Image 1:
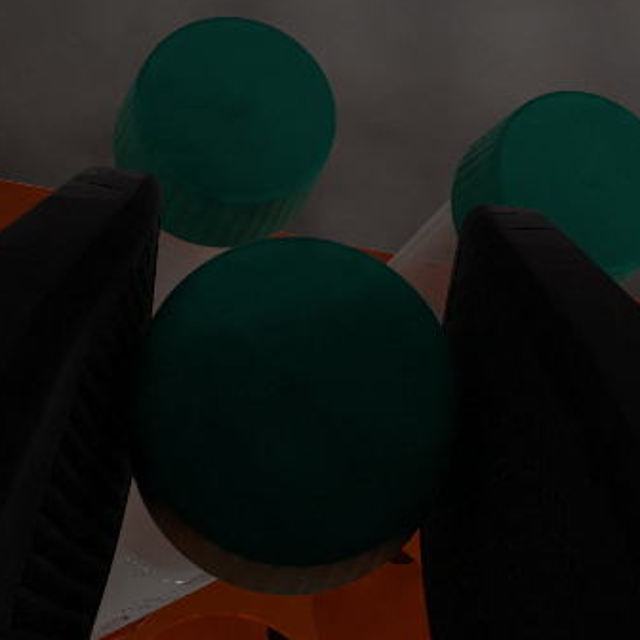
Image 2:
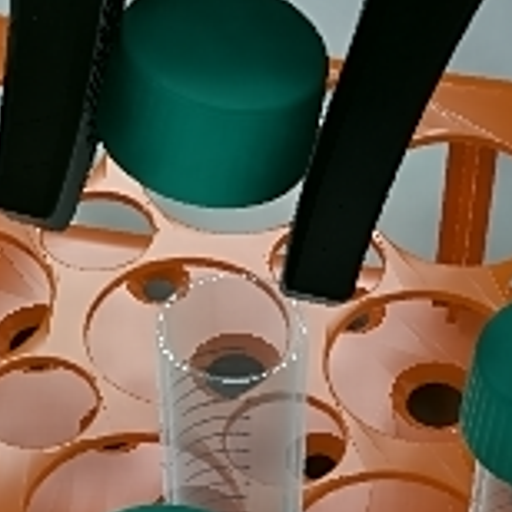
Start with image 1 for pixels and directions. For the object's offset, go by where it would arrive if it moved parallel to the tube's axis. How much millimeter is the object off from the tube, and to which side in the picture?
2.5 mm to the right

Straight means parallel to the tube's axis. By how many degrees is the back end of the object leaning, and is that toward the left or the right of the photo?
10.9°, toward the left.

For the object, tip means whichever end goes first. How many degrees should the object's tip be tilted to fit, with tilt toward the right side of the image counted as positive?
-10.9°

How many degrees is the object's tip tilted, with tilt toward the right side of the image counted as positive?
10.9°
